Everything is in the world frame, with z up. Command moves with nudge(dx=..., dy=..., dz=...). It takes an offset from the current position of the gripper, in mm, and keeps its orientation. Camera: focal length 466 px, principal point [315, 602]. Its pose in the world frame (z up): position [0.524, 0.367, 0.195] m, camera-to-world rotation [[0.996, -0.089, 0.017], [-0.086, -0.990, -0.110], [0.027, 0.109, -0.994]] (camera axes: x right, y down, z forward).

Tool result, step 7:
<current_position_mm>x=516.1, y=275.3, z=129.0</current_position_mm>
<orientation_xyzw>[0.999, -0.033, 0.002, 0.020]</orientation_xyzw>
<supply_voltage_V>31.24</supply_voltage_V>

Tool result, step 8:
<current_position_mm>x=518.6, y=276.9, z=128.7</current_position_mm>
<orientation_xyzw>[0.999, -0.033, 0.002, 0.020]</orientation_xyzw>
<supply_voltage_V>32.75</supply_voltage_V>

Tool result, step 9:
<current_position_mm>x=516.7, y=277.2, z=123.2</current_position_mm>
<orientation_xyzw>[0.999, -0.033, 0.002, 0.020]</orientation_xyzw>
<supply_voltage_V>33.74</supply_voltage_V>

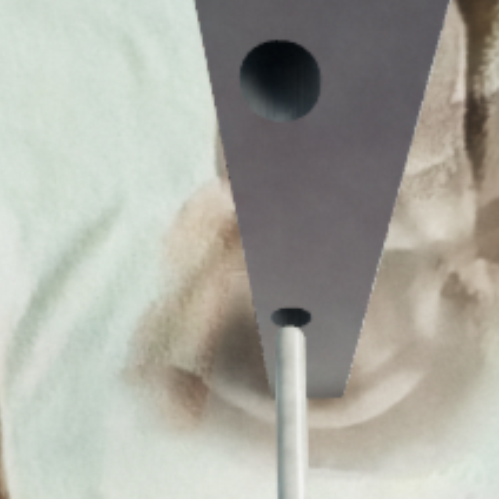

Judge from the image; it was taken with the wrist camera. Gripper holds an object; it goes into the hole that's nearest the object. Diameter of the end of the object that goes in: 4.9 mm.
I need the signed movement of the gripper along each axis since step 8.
x=-1.9, y=0.3, z=-5.5
